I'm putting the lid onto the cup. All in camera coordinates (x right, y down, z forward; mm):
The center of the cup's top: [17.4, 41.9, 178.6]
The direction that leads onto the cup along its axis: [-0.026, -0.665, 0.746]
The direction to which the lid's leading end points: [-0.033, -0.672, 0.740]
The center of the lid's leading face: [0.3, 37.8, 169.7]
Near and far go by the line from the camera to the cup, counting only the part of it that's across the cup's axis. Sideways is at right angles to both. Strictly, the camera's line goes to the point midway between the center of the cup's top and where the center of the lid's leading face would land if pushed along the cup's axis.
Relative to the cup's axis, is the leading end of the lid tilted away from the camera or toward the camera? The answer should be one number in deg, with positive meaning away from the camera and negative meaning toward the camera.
-1

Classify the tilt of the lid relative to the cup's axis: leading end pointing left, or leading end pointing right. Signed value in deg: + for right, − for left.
0

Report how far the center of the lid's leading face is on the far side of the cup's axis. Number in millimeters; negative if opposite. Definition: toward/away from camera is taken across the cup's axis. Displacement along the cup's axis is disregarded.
-10

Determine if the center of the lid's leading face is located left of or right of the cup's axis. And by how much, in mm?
left, 16 mm
